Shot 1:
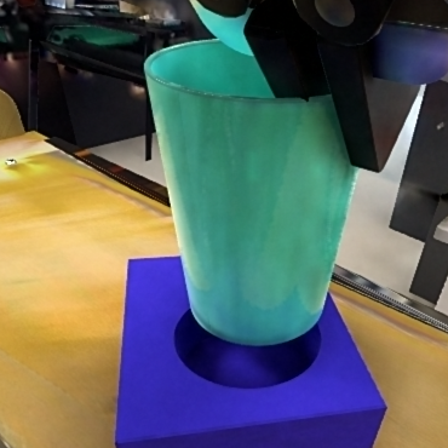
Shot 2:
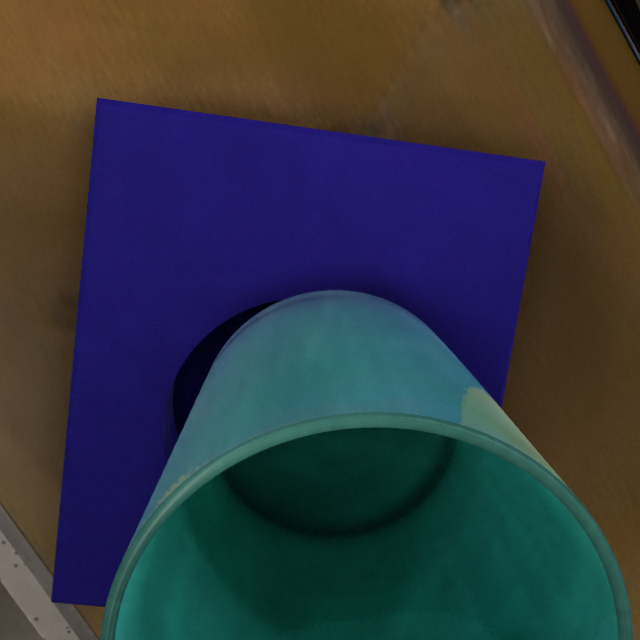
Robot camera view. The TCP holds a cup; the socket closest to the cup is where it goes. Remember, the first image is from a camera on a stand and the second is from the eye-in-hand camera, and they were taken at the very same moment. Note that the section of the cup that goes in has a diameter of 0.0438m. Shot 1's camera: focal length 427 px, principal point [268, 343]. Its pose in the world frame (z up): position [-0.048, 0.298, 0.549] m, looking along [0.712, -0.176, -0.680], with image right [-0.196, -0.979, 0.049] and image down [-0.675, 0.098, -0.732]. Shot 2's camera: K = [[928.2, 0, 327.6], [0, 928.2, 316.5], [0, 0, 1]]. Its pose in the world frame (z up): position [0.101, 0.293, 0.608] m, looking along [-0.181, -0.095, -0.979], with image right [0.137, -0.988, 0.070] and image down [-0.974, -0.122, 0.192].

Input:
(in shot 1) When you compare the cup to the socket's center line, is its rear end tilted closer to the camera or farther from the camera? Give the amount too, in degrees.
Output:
closer, 2 deg

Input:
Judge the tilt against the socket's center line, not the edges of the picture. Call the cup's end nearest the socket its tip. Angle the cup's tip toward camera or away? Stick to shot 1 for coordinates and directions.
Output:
toward

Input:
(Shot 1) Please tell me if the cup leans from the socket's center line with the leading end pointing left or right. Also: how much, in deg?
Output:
right, 1 deg

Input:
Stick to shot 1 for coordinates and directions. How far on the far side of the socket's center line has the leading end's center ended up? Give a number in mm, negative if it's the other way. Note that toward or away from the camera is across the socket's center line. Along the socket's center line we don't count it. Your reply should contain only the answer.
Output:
6.5

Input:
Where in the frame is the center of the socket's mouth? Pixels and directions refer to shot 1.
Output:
[248, 333]

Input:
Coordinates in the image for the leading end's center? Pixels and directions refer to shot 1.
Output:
[257, 301]

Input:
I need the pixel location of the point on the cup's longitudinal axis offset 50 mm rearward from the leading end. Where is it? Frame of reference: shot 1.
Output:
[259, 136]

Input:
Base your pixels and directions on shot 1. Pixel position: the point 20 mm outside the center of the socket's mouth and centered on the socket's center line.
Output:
[249, 281]

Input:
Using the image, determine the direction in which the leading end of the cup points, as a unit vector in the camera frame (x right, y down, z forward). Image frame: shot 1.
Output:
[-0.03, 0.71, 0.71]

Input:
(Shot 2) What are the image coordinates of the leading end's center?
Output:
[333, 416]

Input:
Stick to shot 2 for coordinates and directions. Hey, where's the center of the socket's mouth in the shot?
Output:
[303, 433]

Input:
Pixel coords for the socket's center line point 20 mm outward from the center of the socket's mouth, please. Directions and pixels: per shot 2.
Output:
[309, 476]

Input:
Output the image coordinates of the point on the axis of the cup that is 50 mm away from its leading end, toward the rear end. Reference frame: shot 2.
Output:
[355, 568]

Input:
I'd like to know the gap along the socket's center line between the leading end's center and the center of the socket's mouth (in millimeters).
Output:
8.0 mm

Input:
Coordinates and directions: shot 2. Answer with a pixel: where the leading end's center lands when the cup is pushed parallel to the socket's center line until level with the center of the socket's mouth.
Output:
[329, 402]

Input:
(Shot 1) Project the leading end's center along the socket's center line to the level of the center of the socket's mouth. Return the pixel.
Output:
[256, 320]

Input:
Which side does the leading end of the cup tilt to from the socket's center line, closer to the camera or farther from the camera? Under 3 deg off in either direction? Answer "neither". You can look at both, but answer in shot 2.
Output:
neither

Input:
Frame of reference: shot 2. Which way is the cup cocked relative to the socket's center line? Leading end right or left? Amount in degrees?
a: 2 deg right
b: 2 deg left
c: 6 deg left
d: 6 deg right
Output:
a

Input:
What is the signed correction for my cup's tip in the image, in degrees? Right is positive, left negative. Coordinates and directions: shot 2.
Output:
-2°

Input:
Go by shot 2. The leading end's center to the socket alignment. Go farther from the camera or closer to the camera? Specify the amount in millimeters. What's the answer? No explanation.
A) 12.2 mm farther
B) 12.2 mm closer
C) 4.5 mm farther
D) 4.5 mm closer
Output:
C

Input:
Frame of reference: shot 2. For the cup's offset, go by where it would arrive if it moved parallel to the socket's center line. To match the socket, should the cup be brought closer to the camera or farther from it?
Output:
Farther
